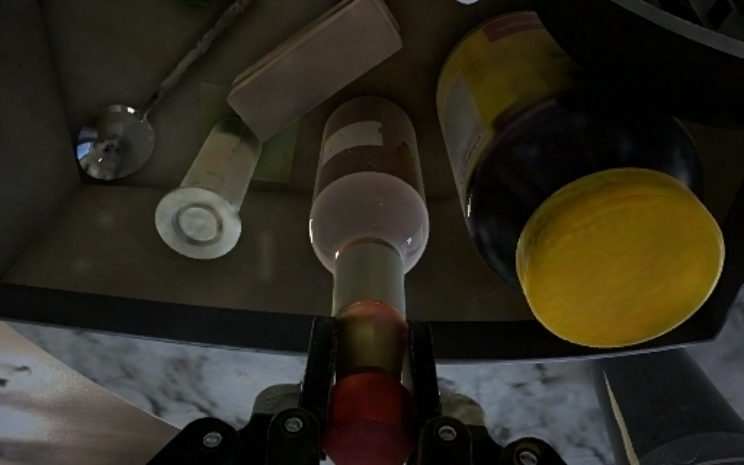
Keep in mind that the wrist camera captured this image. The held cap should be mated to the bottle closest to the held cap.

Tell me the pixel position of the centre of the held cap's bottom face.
(369, 402)
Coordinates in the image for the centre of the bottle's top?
(368, 388)
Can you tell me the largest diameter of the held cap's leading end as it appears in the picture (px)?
85 px
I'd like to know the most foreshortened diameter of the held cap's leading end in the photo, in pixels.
55 px
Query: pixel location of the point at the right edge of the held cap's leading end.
(412, 402)
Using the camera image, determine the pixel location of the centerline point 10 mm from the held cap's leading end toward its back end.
(368, 432)
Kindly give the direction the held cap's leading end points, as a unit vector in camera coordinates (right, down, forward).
[0.02, -0.58, 0.82]
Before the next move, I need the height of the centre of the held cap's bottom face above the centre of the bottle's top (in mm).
5.0 mm
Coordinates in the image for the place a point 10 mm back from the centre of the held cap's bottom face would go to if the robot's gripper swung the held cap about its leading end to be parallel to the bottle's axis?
(369, 431)
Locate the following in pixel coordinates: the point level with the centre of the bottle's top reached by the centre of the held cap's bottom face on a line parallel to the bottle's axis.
(369, 388)
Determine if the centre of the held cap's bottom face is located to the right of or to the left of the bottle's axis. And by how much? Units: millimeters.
right, 0.3 mm
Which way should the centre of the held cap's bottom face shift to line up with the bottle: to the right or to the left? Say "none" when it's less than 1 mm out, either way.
none
